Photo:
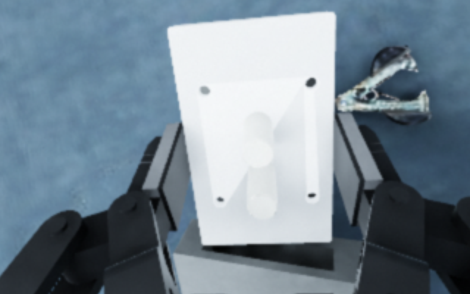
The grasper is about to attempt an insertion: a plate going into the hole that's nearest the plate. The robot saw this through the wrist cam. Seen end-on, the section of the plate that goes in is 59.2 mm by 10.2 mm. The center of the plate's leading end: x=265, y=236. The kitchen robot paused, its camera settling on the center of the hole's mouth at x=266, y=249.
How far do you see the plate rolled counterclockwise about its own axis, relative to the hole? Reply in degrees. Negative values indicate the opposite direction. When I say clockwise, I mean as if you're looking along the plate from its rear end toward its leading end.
12
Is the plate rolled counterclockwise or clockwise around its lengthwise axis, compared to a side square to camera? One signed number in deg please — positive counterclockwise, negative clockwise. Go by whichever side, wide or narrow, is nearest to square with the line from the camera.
-2
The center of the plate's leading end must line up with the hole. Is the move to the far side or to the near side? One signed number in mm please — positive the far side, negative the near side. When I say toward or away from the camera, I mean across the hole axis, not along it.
-3.8
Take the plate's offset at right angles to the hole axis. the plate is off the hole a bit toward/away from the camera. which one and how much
away, 3.8 mm
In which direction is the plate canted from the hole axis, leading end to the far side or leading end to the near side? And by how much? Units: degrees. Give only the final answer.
near side, 4°
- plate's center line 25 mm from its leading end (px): x=262, y=191
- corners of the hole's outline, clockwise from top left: x=209, y=231, x=334, y=248, x=335, y=271, x=201, y=249
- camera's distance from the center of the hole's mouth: 15.5 cm
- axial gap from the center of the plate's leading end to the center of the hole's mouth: 4.3 mm
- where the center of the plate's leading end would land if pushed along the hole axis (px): x=265, y=243
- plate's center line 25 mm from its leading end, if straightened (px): x=262, y=193
